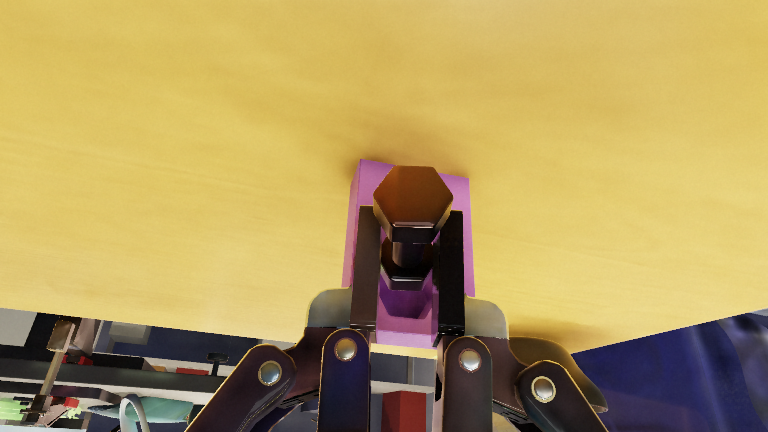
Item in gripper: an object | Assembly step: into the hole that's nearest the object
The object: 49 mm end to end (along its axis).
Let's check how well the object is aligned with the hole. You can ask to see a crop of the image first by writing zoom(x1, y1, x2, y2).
zoom(300, 150, 530, 380)
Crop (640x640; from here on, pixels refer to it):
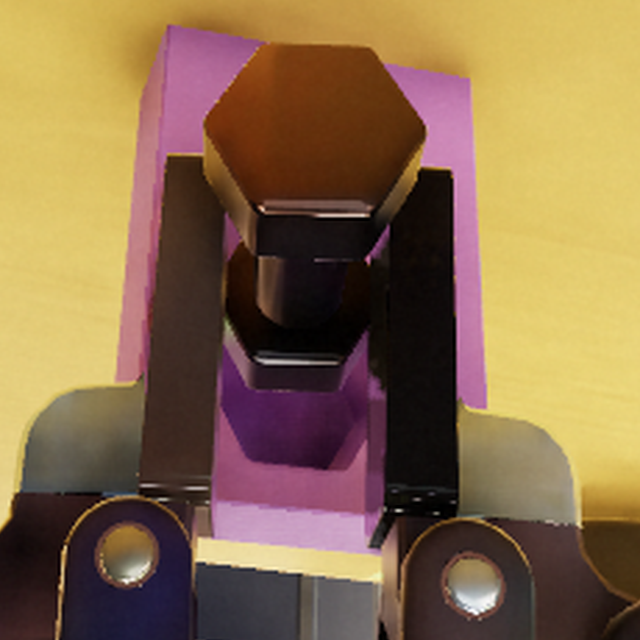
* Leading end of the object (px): x=294, y=325
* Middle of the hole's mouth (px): x=299, y=378
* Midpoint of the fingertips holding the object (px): x=304, y=199
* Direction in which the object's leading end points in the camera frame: [0.00, 0.49, 0.87]
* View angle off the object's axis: 23°
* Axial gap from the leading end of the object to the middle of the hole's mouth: 13.8 mm
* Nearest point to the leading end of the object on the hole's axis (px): x=330, y=346
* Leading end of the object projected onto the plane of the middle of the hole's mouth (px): x=265, y=359
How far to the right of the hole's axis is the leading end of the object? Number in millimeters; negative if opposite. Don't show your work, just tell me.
-4.8
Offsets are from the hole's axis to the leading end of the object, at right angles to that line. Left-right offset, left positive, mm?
4.8 mm
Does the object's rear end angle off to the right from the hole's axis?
No
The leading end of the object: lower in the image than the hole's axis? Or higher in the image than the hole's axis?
Higher
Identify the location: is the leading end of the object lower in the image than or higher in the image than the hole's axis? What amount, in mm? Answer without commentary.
2.4 mm higher
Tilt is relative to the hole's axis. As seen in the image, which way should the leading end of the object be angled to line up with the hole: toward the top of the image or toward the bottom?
top
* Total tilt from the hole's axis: 15°
